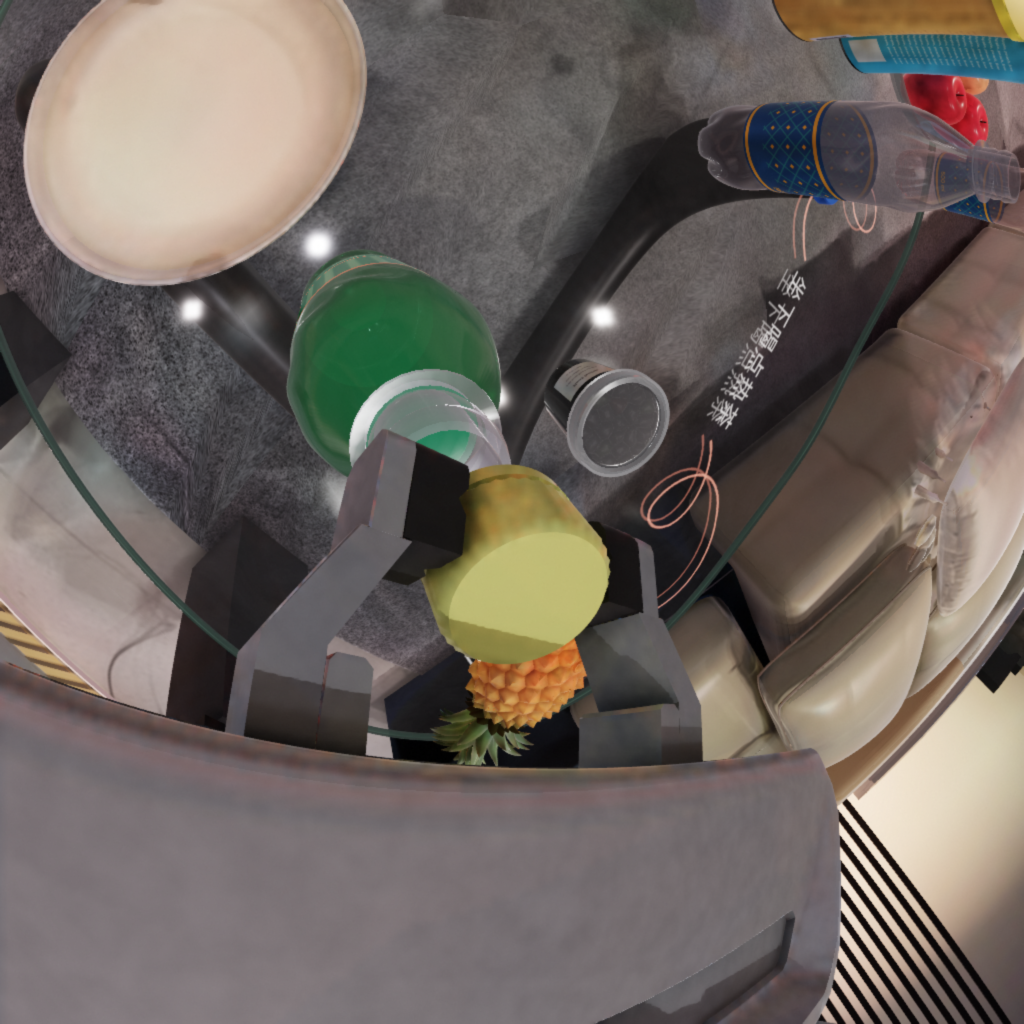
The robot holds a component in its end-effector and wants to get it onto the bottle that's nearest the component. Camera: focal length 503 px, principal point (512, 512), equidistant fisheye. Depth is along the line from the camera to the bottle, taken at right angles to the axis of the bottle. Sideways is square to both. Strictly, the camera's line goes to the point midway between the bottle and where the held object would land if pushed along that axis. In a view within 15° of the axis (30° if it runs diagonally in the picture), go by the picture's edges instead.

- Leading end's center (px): (494, 539)
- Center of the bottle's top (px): (447, 485)
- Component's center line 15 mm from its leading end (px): (522, 588)
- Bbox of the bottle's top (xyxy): [377, 420, 512, 542]
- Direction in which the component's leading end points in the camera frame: [-0.33, -0.49, 0.81]
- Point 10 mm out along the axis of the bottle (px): (462, 514)
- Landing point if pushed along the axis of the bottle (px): (486, 525)
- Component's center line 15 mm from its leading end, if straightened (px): (524, 590)
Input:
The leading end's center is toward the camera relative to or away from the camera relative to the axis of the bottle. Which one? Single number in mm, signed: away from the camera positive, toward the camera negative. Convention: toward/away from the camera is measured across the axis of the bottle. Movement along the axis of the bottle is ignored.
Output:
12.6
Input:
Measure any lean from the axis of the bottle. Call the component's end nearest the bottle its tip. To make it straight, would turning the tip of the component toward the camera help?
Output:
Yes
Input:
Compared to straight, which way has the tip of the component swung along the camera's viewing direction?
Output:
Away from the camera
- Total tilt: 2°
